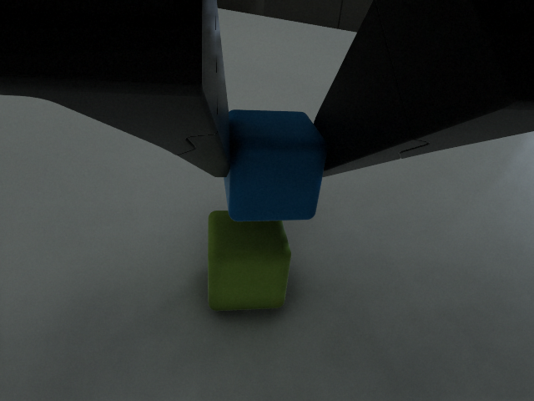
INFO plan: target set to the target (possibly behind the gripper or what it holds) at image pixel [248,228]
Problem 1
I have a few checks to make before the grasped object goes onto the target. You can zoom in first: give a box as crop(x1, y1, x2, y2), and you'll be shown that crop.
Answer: crop(150, 120, 380, 350)
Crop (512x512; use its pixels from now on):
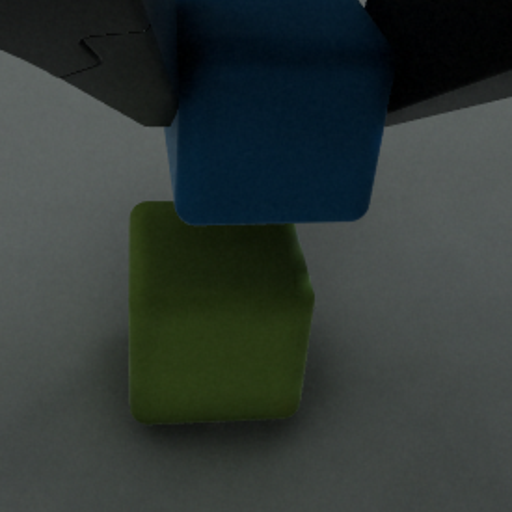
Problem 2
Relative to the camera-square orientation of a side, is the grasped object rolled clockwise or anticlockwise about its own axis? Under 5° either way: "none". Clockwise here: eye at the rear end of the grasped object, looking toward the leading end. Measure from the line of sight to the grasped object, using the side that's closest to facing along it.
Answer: anticlockwise
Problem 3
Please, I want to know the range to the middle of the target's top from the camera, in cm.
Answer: 12.8 cm
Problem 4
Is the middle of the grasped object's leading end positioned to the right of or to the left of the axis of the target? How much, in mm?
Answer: right, 5 mm
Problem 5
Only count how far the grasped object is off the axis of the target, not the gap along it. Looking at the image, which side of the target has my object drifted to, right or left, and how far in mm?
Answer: Right, 5 mm
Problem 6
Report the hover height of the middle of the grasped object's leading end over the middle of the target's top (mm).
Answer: 11 mm
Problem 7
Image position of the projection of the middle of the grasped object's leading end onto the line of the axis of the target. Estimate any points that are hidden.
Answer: (222, 178)
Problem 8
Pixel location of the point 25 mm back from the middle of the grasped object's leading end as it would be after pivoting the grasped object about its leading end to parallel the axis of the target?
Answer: (274, 16)
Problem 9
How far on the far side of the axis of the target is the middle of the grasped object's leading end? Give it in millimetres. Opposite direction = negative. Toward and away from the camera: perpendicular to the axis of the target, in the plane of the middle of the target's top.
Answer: 0
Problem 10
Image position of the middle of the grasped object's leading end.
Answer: (259, 179)
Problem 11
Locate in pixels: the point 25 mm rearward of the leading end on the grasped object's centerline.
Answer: (276, 17)
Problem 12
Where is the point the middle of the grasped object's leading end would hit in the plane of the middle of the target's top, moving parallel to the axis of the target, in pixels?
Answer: (254, 241)
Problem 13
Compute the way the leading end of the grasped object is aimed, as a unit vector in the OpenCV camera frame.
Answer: [-0.09, 0.84, 0.53]
